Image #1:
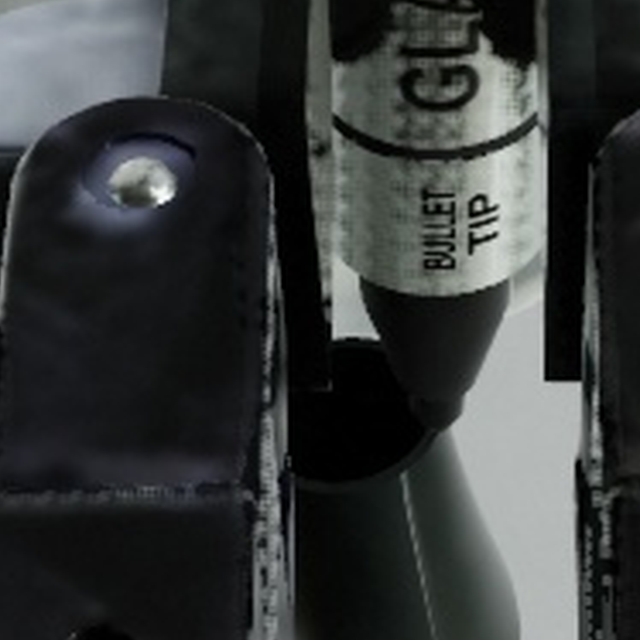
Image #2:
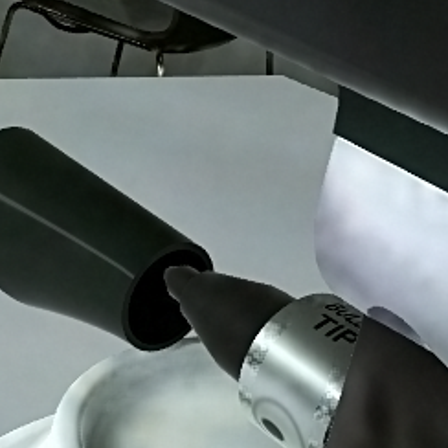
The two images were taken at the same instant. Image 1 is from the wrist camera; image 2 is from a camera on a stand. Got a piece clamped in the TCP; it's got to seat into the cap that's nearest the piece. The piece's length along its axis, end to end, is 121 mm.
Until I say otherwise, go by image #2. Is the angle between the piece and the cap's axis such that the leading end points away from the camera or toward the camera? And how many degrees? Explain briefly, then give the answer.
If it were straight, the piece would be seen about 49° from end-on
It's seen about 43° from end-on
Its tail end leans 49 - 43 = 6° toward the camera, so its leading end points away from the camera
=> 6° away
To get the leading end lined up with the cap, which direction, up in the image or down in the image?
Down
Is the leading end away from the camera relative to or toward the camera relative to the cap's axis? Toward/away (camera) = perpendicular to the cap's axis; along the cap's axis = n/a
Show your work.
Image #2: leading end at (167, 272), cap at (169, 297)
Image #1: leading end at (437, 427), cap at (343, 413)
Let g be the gap along the axis, d the offset away from image #2's camera, and s the offset downward in image #2
s ≈ -2.5 mm
In image #2 it looks -1.8 mm out along the axis: 0.76 g + 0.65 d + 0.01 s = -1.8
In image #1 it looks 6.5 mm across the axis (right is positive): -0.74 d + 0.67 s = 6.5
Solving: g = 7.1 mm, d = -11.0 mm
=> Toward
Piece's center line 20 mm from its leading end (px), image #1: (435, 244)
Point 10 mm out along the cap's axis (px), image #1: (324, 326)
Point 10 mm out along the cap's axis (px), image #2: (221, 332)
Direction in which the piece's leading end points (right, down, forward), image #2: [-0.56, -0.44, 0.70]
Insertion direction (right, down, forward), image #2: [-0.64, -0.45, 0.62]
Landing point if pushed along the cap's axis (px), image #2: (130, 248)
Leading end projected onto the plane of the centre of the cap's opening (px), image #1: (448, 487)
